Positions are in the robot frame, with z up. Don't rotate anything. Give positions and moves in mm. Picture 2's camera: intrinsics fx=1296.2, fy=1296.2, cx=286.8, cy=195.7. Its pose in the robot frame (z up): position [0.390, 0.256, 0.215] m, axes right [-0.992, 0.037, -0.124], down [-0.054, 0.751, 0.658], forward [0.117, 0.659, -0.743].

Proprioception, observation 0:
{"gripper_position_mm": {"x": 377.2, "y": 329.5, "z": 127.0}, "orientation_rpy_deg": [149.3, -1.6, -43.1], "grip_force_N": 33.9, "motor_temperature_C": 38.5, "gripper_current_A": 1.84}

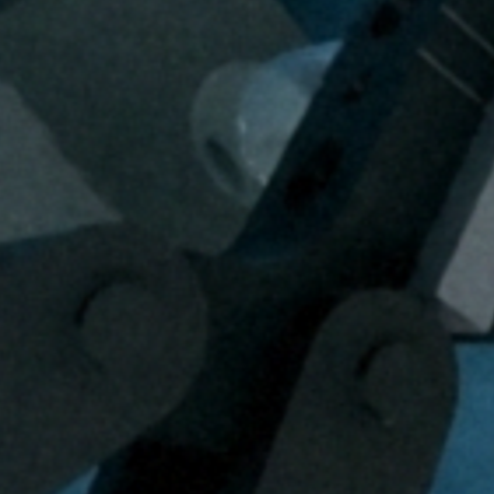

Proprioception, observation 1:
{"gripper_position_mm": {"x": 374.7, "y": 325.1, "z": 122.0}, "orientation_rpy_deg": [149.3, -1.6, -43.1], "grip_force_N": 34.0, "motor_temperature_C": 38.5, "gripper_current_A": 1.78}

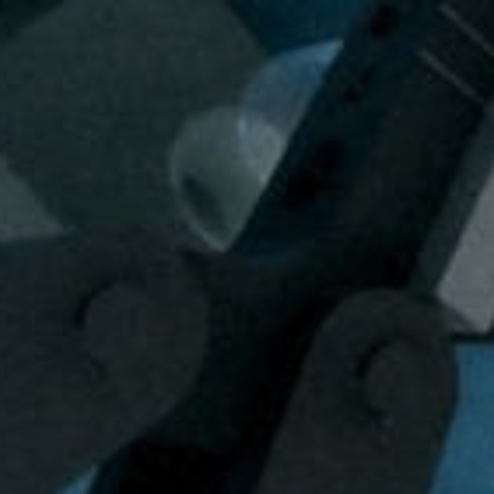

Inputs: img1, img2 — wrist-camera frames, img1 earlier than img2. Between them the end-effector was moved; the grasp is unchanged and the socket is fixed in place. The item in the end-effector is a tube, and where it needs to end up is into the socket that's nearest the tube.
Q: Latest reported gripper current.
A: 1.78 A
